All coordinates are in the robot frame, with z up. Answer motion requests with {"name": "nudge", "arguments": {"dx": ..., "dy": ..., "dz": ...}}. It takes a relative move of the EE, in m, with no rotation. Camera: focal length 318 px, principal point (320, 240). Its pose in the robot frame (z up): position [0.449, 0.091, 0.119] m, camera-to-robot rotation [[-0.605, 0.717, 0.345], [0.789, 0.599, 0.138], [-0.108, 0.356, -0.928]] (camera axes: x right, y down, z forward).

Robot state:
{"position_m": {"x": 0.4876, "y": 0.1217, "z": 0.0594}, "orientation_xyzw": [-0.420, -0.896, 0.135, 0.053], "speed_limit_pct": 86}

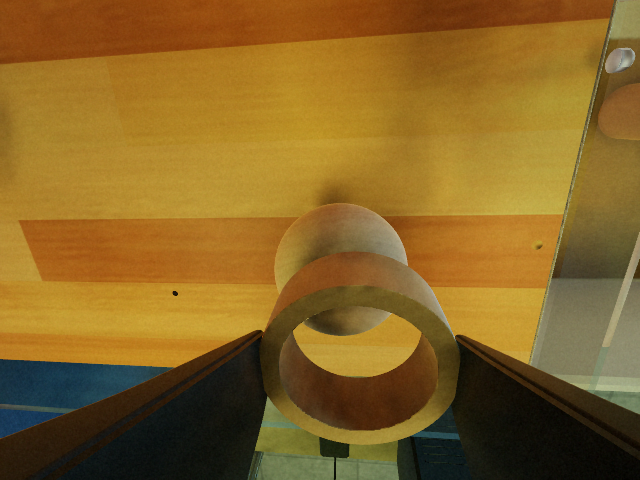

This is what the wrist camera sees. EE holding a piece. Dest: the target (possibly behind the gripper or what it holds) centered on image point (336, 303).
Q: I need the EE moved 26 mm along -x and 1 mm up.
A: {"name": "nudge", "arguments": {"dx": -0.0260, "dy": 0.0000, "dz": 0.0010}}
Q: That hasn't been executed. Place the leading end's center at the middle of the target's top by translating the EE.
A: {"name": "nudge", "arguments": {"dx": -0.0004, "dy": -0.0067, "dz": -0.0035}}
